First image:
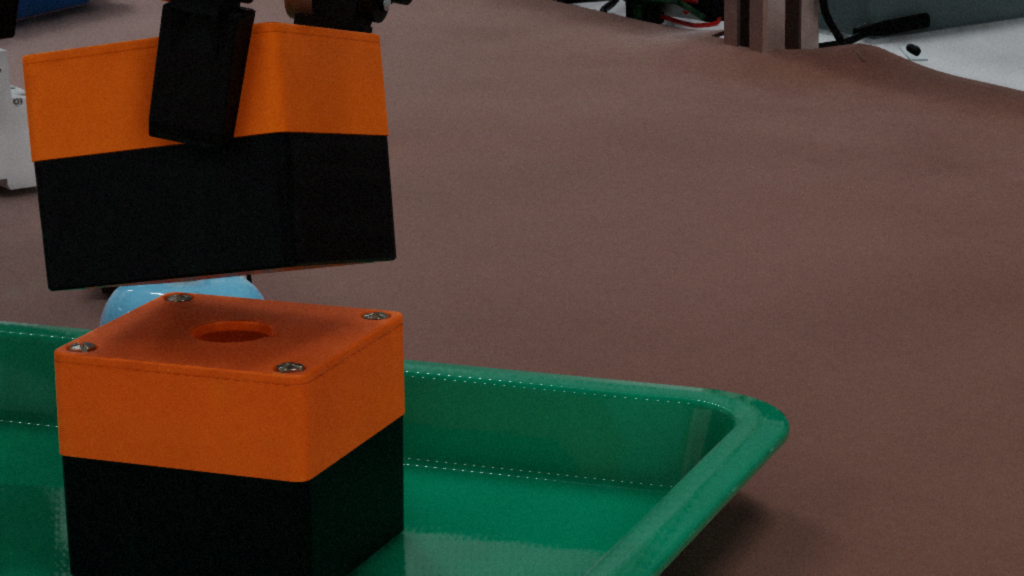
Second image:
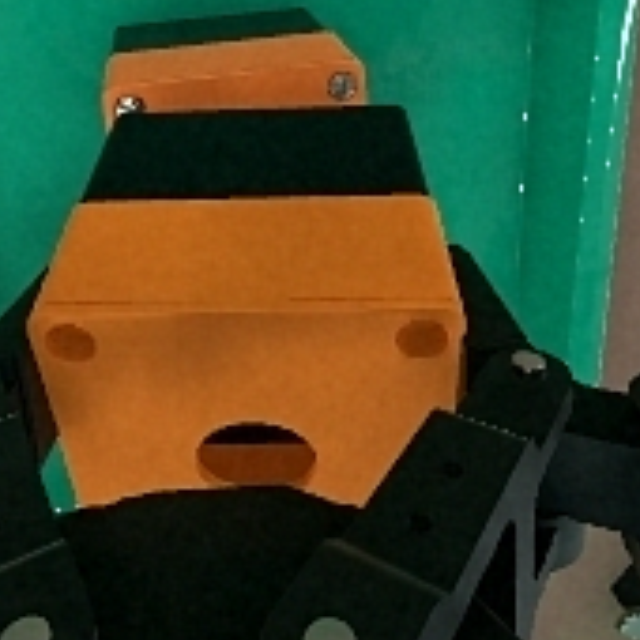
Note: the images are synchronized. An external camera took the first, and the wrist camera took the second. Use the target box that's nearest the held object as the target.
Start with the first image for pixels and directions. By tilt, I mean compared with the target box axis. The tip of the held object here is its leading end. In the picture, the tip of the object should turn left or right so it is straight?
left
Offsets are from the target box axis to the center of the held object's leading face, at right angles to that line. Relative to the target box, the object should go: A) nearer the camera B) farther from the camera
B
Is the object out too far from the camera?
No
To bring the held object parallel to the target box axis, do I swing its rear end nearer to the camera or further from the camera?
nearer
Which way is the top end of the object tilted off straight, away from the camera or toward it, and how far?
Away from the camera, 15 degrees
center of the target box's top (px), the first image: (231, 331)
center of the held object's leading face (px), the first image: (226, 275)
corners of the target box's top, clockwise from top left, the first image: (47, 351), (168, 289), (408, 311), (303, 377)
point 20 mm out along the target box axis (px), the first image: (229, 262)
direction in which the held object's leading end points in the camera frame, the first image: [0.09, 1.00, 0.00]
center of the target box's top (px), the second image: (246, 203)
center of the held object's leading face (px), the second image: (267, 230)
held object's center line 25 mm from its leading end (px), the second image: (263, 302)
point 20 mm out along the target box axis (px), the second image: (257, 240)
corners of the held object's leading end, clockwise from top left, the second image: (111, 111), (407, 102), (398, 332), (152, 335)
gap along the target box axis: 17 mm
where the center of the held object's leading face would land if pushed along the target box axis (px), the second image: (257, 200)
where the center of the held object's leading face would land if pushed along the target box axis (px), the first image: (228, 333)
